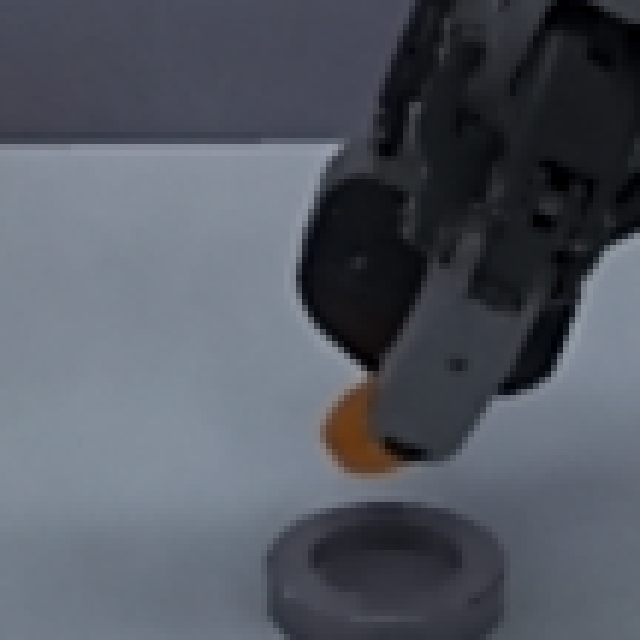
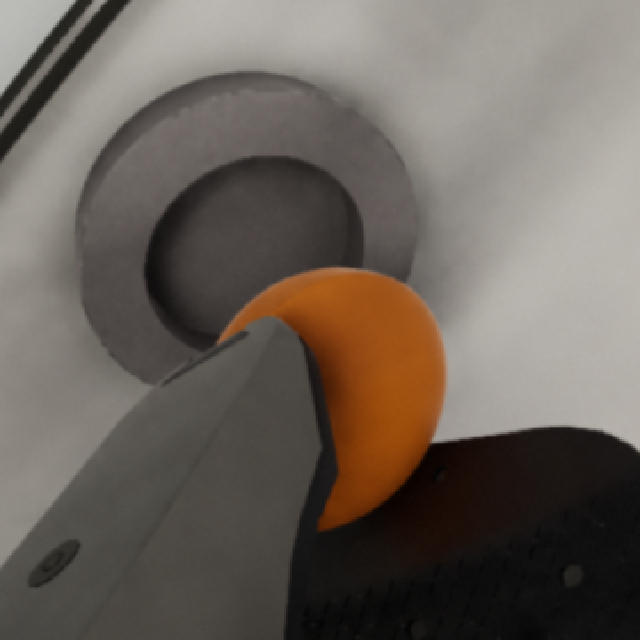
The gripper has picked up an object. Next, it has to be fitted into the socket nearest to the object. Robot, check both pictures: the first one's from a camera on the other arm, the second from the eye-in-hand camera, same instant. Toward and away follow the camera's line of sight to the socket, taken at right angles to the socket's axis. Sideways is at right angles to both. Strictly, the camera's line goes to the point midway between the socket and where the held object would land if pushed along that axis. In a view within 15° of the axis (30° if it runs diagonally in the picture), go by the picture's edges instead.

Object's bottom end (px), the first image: (397, 435)
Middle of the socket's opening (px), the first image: (385, 558)
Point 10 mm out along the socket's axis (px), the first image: (386, 516)
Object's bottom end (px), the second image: (311, 391)
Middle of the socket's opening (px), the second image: (258, 264)
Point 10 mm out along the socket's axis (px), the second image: (279, 298)
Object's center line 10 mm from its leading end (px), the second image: (364, 420)
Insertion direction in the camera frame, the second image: [-0.25, -0.34, 0.91]
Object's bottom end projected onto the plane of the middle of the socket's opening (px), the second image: (247, 275)
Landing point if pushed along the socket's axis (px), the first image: (396, 558)
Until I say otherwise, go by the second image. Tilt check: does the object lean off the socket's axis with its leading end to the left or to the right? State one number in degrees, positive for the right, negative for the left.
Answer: -19
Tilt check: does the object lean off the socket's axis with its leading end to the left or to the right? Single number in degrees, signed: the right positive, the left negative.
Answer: -19
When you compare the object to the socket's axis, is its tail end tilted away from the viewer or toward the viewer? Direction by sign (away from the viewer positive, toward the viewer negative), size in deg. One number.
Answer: -8
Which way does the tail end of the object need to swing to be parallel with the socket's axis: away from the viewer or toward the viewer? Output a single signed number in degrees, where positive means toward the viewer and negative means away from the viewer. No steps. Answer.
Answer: -8
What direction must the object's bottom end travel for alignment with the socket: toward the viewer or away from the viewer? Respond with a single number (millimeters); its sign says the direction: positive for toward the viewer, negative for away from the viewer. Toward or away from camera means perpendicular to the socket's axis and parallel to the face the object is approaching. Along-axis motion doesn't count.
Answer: 0.6
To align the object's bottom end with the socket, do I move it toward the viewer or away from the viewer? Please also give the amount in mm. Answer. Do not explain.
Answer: Toward, 0.6 mm
